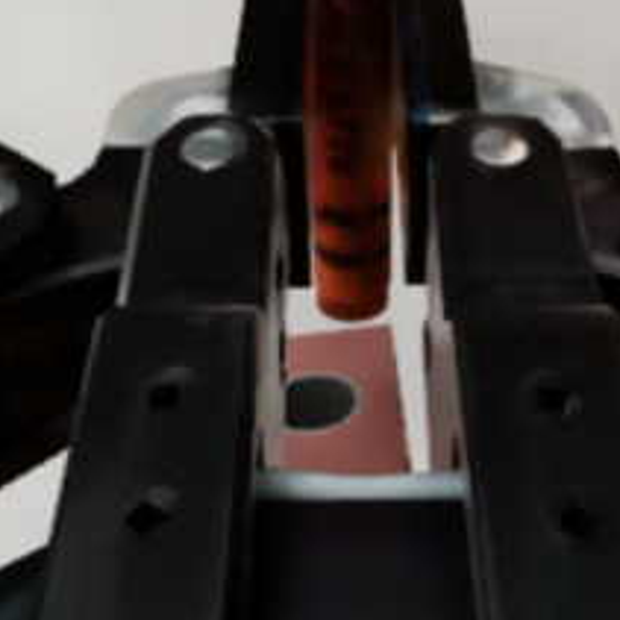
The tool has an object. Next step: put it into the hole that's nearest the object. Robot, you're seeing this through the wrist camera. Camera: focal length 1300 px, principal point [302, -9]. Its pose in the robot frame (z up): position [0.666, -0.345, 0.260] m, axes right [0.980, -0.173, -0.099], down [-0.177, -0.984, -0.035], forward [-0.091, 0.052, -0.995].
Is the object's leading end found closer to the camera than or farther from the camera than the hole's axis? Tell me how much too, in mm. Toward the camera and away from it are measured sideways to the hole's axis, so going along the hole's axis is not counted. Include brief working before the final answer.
Leading end at [352, 305], hole at [312, 402]
Gap along the axis ≈ 18.7 mm
Pushed straight in, it lands at [369, 410]
Its miss has a component of 17.6 px closer to the camera
Scale that way ≈ 5.2 px/mm
Offset = 17.6 / 5.2 = 3.4 mm
Final answer: 3.4 mm closer
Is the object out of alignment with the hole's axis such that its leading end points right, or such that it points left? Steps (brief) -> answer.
Leading end at [352, 305]
30 mm back along its center line: [352, 112]
If it were straight, that would be at [322, 113]
The difference has a component of 29.0 px right
At about 8.18 px/mm, that's 29.0 / 8.18 = 3.5 mm
Its back end leans asin(3.5 / 30) = 7° that way, so its leading end points left
Final answer: Left
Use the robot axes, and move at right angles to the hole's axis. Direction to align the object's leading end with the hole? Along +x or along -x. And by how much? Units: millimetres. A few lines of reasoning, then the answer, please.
Move right ≈ -7.7 mm, along [0.99, 0.00, -0.12]
Move farther from the camera ≈ 3.4 mm, along [-0.10, 0.49, -0.87]
x: -7.7 × 0.99 + 3.4 × -0.1 = -8.0 mm
Final answer: 8.0 mm -x
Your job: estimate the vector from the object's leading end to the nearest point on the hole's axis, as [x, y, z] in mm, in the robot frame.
[-7.9, 1.7, -2.1]
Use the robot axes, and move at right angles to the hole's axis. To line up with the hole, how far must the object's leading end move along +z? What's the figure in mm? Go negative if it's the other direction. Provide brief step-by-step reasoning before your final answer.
Move right ≈ -7.7 mm, along [0.99, 0.00, -0.12]
Move farther from the camera ≈ 3.4 mm, along [-0.10, 0.49, -0.87]
z: -7.7 × -0.12 + 3.4 × -0.87 = -2.0 mm
Final answer: -2.0
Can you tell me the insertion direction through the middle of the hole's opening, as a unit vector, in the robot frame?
[-0.06, -0.87, -0.48]
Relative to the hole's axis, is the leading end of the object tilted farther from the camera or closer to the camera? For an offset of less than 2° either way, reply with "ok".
ok
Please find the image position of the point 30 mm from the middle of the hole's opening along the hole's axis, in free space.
[281, 231]
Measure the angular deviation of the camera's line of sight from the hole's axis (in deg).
46
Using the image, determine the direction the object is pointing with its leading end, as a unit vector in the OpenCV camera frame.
[0.02, 0.89, 0.45]
